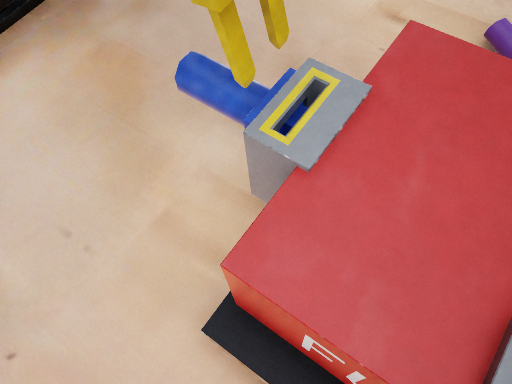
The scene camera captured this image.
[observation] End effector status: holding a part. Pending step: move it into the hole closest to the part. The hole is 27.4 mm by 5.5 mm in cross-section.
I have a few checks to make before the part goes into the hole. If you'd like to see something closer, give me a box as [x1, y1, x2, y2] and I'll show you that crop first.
[140, 0, 330, 190]
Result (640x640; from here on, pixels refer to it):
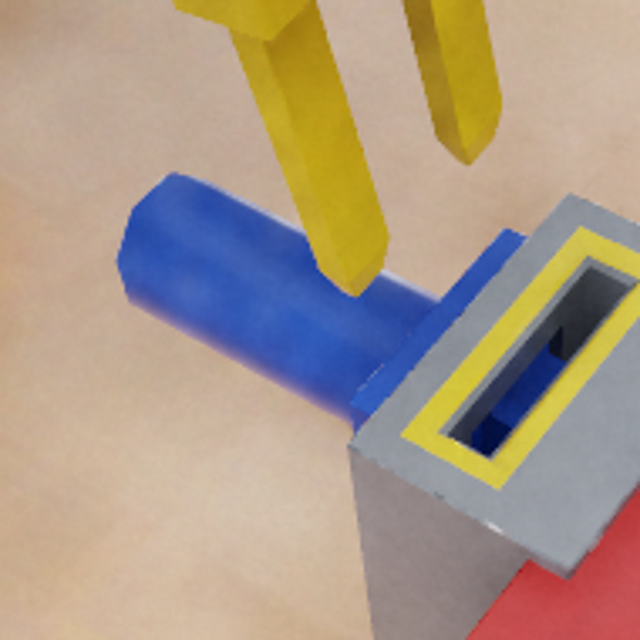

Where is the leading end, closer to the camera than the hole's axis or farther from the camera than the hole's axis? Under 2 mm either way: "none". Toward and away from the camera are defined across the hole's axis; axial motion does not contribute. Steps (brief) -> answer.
Leading end at (421, 215), hole at (541, 350)
Gap along the axis ≈ 10.8 mm
Pushed straight in, it lands at (424, 289)
Its miss has a component of 61.9 px farther from the camera
Scale that way ≈ 7.29 px/mm
Offset = 61.9 / 7.29 = 8.5 mm
Answer: farther

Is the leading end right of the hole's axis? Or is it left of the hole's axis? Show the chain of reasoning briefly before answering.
Leading end at (421, 215), hole at (541, 350)
Gap along the axis ≈ 10.8 mm
Pushed straight in, it lands at (424, 289)
Its miss has a component of 117.5 px left
Scale that way ≈ 9.47 px/mm
Offset = 117.5 / 9.47 = 12.4 mm
Answer: left

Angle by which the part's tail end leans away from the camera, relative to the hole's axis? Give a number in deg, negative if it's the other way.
0

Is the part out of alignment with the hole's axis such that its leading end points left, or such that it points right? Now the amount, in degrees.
10° right
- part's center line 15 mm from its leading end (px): (388, 94)
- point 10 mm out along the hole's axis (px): (546, 283)
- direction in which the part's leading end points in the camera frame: [0.22, 0.47, 0.86]
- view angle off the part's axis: 47°
